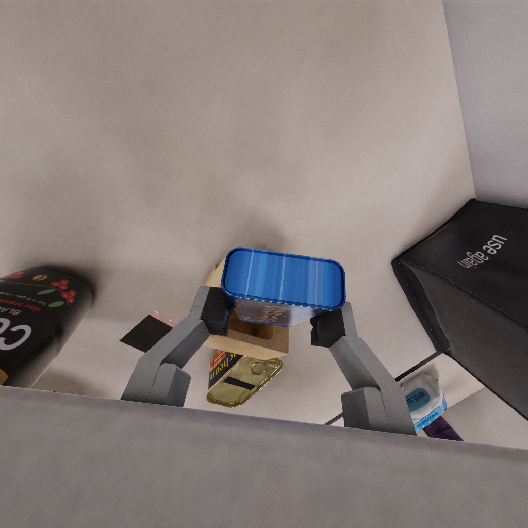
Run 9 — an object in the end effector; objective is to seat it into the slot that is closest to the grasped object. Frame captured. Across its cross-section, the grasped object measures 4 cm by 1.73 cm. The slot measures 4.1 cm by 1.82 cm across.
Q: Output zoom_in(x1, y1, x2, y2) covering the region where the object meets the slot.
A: zoom_in(190, 190, 460, 460)
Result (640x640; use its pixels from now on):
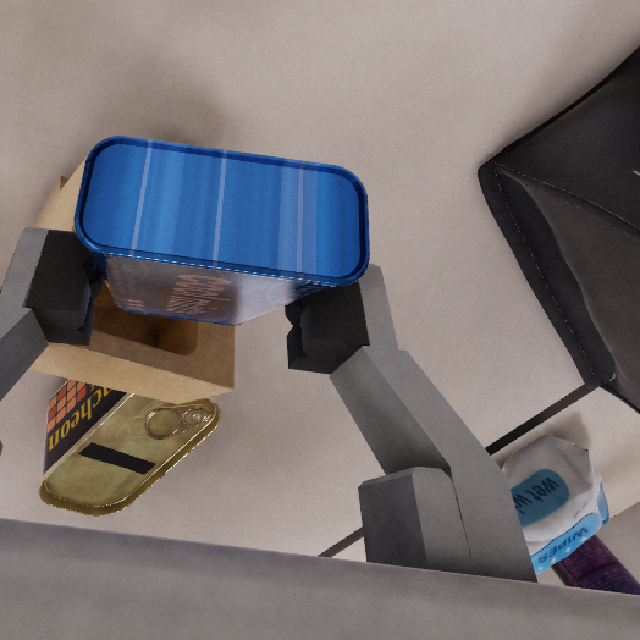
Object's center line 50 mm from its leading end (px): (201, 251)
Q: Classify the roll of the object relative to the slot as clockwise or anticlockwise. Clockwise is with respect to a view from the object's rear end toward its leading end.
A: Anticlockwise
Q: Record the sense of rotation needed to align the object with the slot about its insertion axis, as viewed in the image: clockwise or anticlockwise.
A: clockwise
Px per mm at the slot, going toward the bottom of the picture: 3.2
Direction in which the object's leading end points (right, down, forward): [-0.06, 0.37, 0.93]
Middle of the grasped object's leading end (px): (182, 288)
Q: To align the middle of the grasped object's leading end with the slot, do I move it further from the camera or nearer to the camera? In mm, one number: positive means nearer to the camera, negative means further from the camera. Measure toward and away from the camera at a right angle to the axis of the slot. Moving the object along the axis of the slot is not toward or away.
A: 1.0
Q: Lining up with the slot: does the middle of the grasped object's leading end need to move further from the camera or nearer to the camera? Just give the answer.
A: Nearer
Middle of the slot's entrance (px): (145, 315)
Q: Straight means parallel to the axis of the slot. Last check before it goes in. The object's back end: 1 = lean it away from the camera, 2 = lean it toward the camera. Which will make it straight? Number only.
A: 1
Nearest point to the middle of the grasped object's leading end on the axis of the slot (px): (182, 295)
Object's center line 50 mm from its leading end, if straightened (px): (306, 217)
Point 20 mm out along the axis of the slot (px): (178, 297)
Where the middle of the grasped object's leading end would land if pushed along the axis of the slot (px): (145, 309)
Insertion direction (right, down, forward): [-0.53, 0.48, 0.70]
